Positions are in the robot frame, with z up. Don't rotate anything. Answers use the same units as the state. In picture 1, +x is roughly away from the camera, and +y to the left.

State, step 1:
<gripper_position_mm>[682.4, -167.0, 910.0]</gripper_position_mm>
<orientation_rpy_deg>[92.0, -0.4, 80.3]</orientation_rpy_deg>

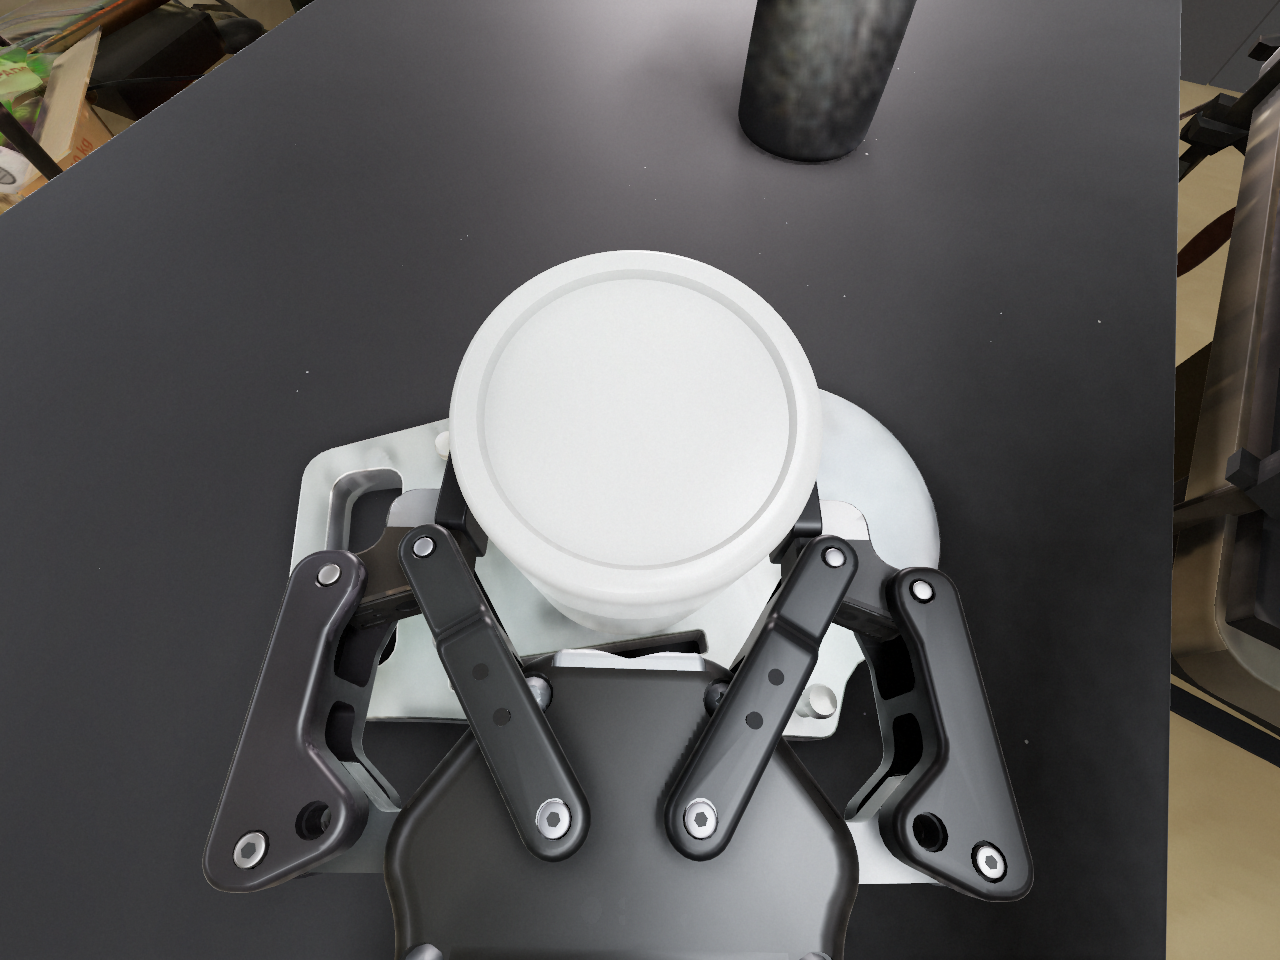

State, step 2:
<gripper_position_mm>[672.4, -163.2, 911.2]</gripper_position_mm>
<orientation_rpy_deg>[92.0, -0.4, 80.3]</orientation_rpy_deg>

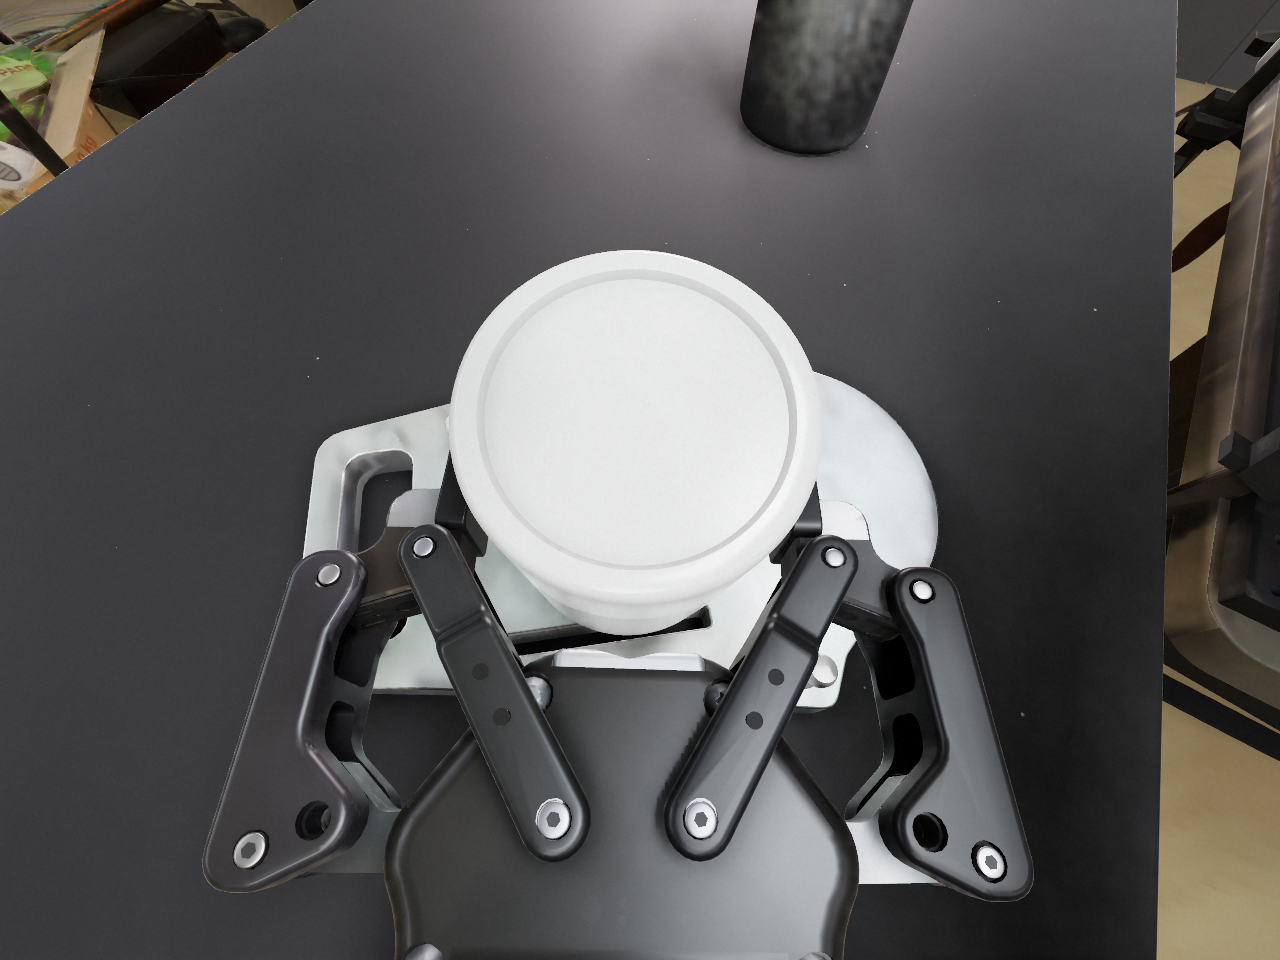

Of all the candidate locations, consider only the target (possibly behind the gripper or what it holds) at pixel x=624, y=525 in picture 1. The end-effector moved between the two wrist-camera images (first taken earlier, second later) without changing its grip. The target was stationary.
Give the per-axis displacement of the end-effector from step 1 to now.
[-10.0, 3.8, 1.2]
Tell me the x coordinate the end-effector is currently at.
672.4
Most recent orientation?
[92.0, -0.4, 80.3]
